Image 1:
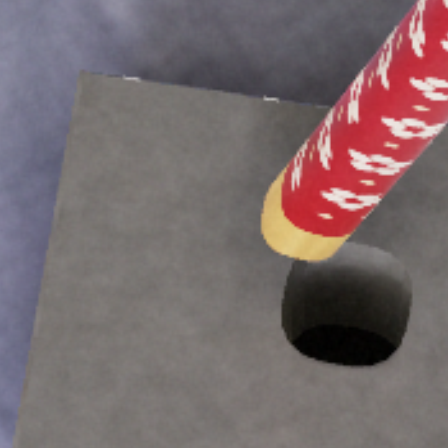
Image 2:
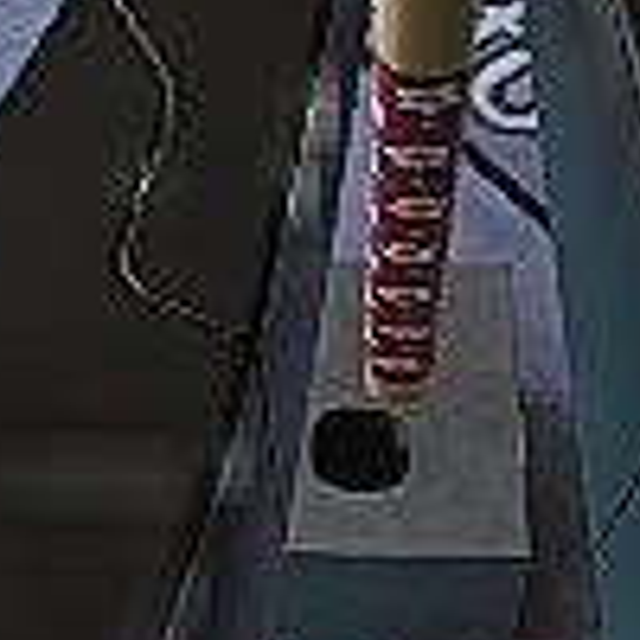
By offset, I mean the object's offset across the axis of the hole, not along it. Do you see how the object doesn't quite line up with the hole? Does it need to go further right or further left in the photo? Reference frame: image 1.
It needs to go further right.
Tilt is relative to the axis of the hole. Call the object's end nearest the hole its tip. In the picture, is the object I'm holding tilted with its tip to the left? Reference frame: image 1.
Yes
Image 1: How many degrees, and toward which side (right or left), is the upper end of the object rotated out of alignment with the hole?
12° to the right
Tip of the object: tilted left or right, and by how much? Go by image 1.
Left by 12°
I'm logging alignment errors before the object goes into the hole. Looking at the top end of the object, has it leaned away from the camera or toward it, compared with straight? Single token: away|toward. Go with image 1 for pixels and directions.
toward
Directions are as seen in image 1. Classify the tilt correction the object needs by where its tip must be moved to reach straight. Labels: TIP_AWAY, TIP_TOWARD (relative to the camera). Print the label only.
TIP_TOWARD
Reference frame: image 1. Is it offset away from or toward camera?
Away
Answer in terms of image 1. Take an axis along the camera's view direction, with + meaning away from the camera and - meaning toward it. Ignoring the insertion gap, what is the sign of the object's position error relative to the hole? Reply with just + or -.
+
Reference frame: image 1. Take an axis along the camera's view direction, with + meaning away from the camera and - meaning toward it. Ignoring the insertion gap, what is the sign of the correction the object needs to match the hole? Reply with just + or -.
-
